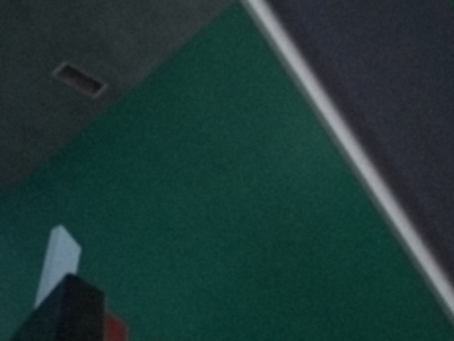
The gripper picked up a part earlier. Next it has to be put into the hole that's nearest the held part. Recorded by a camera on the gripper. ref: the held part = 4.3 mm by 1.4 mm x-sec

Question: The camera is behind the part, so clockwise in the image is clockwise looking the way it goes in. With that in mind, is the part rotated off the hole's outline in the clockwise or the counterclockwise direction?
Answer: It's rotated off in the clockwise direction.

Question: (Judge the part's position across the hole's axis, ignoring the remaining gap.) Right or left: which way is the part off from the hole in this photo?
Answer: It's off to the right.

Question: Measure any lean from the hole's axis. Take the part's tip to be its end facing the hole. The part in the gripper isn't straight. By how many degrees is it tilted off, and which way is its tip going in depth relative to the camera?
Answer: 16.8°, tip away from the camera

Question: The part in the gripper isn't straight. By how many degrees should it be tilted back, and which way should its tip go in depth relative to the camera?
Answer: 16.8°, tip toward the camera
